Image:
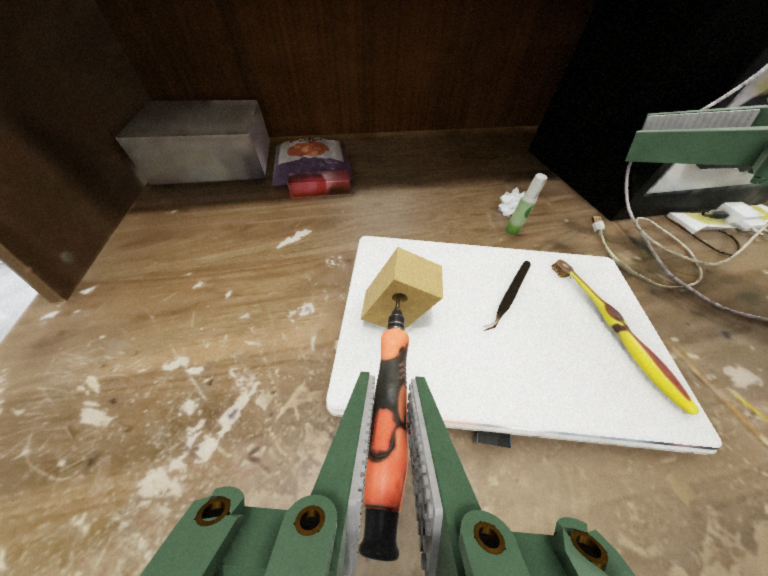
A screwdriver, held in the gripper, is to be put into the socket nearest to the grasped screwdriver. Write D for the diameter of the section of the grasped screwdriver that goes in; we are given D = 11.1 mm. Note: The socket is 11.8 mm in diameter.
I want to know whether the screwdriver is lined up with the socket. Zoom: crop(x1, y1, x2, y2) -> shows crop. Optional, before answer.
crop(340, 260, 440, 360)
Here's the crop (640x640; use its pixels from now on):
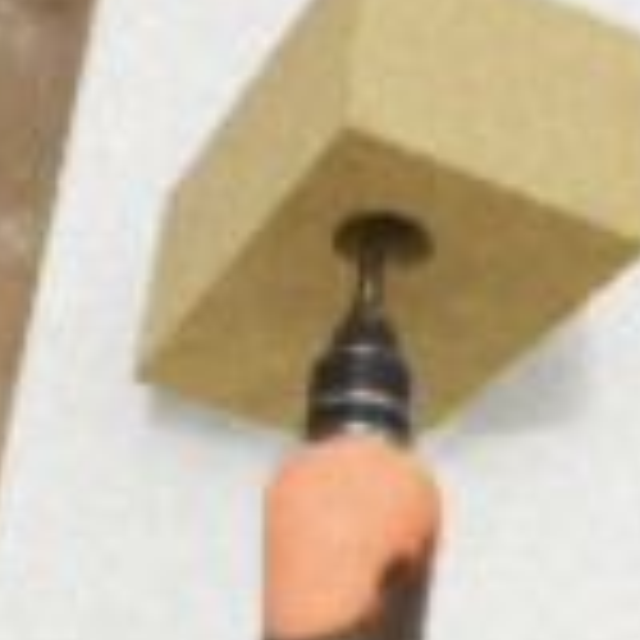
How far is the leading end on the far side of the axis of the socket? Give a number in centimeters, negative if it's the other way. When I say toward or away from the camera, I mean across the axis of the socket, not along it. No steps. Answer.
-0.43
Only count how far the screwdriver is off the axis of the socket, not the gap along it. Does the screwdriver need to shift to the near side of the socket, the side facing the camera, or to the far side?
far
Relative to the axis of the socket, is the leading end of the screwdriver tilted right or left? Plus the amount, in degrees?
1 deg left
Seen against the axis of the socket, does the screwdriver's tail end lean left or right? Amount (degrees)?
1 deg right
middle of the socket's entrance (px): [383, 243]
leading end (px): [372, 244]
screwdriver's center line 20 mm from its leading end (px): [361, 390]
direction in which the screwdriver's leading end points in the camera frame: [0.10, -0.74, 0.67]
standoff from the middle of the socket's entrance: 0.34 cm
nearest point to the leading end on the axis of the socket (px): [380, 267]
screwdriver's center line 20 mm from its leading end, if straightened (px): [357, 398]
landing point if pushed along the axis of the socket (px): [375, 220]
